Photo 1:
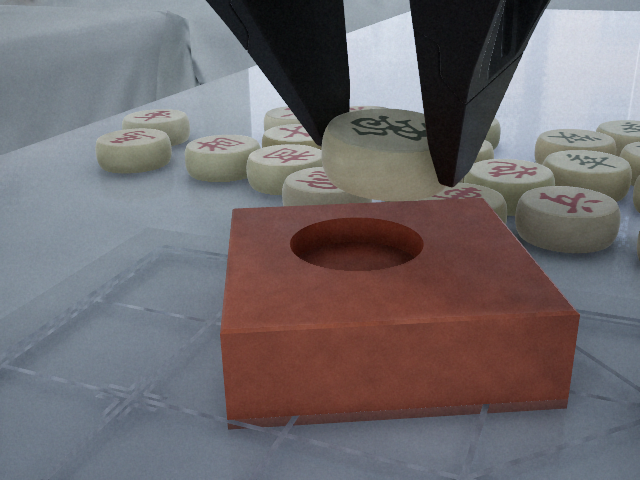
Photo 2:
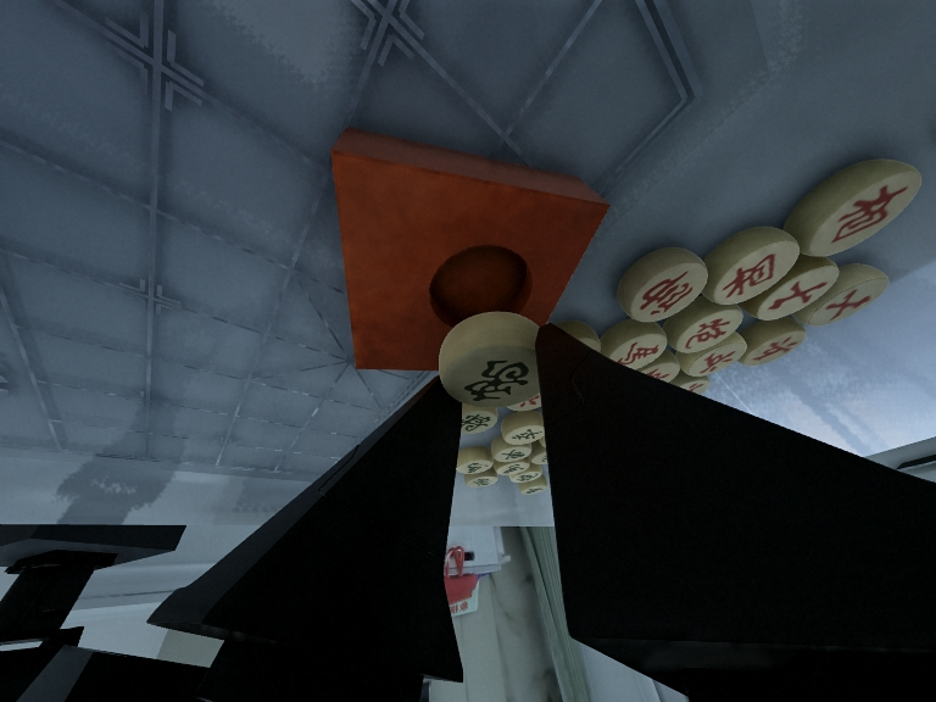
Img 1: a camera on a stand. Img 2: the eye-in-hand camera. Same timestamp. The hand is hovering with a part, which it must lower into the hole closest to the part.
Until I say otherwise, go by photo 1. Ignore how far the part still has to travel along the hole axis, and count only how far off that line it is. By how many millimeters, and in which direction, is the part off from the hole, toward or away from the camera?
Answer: 4.6 mm away from the camera
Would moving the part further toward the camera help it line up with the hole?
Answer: Yes
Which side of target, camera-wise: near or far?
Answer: Far.
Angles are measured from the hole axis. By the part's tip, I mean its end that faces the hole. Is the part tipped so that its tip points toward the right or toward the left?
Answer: Its tip points toward the left.
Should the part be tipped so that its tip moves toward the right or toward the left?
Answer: Its tip should move toward the right.
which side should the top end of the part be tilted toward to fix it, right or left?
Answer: left
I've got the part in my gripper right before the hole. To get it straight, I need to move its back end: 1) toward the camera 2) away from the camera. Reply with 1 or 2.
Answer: 2
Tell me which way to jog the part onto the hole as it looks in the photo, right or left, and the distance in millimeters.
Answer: Left, 8.3 millimeters
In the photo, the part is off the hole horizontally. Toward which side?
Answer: The right side
